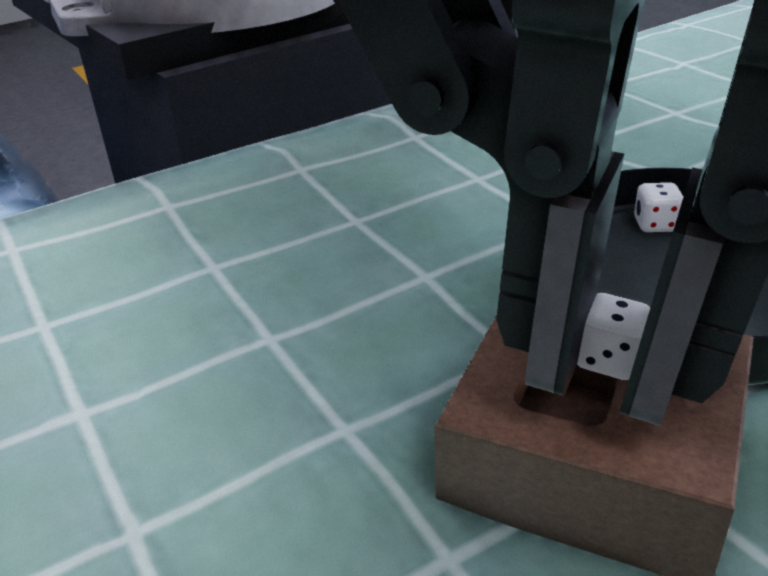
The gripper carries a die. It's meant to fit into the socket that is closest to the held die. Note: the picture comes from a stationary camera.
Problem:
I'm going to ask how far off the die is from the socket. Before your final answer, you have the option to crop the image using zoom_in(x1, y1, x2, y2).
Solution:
zoom_in(440, 220, 740, 520)
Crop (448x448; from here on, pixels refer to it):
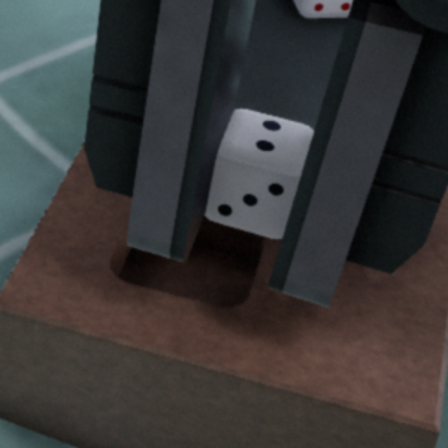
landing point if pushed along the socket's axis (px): (244, 244)
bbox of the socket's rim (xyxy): [102, 194, 271, 312]

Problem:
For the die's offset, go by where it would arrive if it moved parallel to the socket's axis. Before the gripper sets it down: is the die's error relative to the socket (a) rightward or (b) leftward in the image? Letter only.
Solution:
a

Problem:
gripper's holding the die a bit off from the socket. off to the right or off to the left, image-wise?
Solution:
to the right
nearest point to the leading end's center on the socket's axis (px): (192, 214)
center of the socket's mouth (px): (188, 249)
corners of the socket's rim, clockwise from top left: (140, 194), (271, 224), (243, 312), (102, 276)
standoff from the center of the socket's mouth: 5.8 mm

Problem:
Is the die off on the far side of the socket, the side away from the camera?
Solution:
Yes

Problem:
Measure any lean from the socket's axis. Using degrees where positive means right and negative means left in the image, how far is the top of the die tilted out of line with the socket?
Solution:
5°

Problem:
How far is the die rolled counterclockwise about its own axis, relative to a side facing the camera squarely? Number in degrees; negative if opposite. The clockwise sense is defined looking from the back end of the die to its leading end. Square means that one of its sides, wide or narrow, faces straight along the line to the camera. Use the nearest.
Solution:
-2

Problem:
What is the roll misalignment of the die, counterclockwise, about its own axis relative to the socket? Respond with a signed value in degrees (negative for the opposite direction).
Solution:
+1
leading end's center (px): (249, 209)
